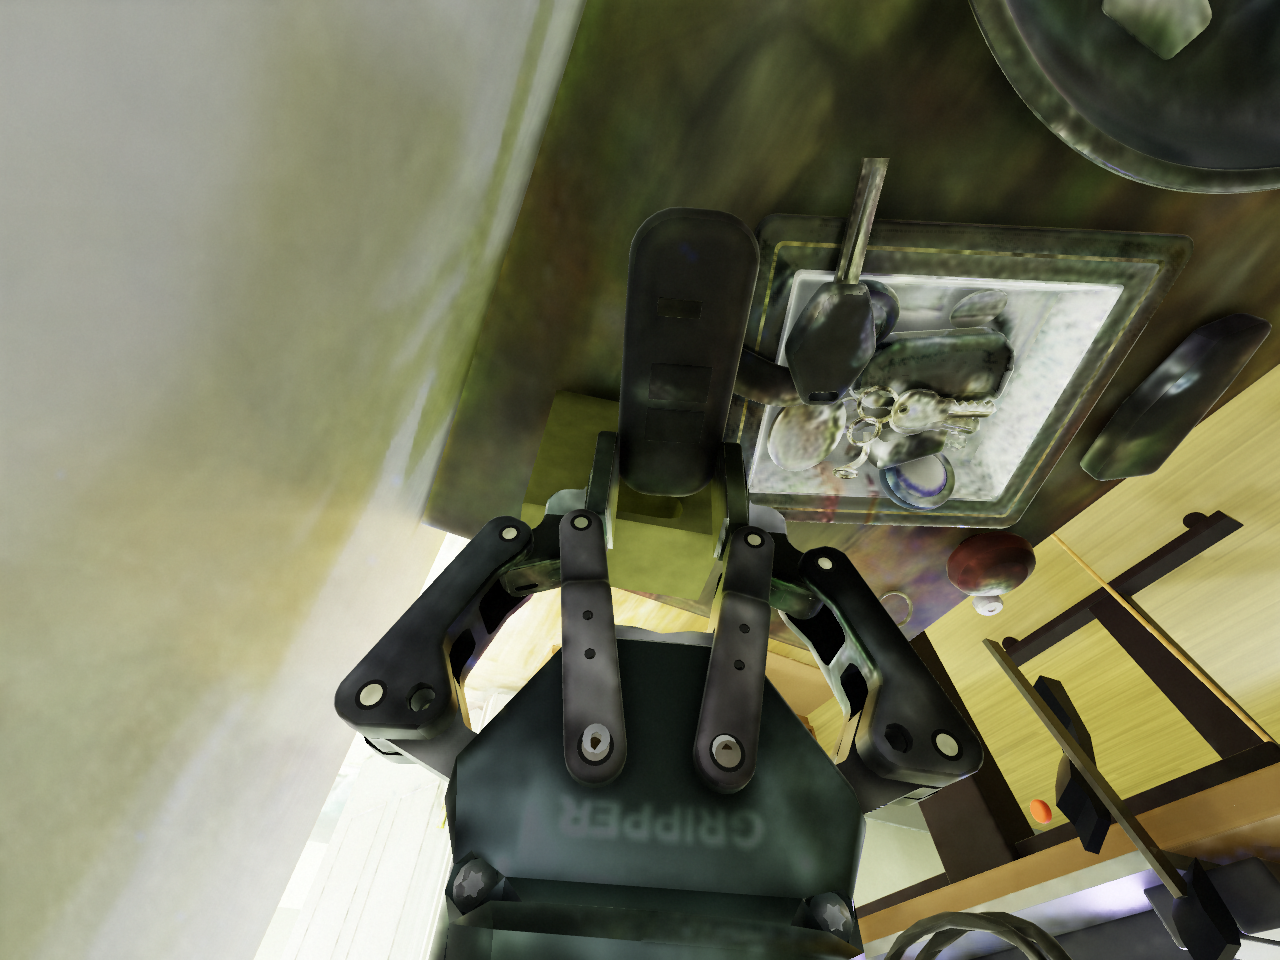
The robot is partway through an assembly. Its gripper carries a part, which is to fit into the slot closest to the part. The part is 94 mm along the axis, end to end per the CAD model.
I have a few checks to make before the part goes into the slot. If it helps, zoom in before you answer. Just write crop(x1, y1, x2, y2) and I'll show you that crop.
crop(490, 100, 1000, 610)
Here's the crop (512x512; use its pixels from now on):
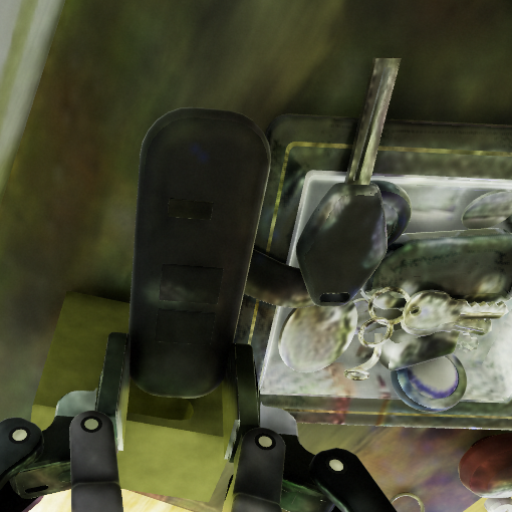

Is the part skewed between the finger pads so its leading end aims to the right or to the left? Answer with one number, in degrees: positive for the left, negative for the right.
1

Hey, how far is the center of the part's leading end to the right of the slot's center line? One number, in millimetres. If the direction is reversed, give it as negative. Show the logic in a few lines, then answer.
Leading end at x=173, y=392, slot at x=145, y=402
Gap along the axis ≈ 7.3 mm
Pushed straight in, it lands at x=168, y=407
Its miss has a component of 23.8 px to the right
Scale that way ≈ 2.64 px/mm
Offset = 23.8 / 2.64 = 9.0 mm
So: 9.0

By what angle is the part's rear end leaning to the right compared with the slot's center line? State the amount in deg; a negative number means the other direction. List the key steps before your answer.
Leading end at x=173, y=392
50 mm back along its center line: x=190, y=266
If it were straight, that would be at x=212, y=269
The difference has a component of 22.8 px to the left
At about 3.19 px/mm, that's 22.8 / 3.19 = 7.1 mm
Its rear end leans asin(7.1 / 50) = 8° that way, so its leading end points to the right
So: -8
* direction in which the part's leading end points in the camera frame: [-0.08, 0.80, 0.59]
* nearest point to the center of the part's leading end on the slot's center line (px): x=149, y=387
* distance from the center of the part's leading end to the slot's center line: 9.1 mm
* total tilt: 8°
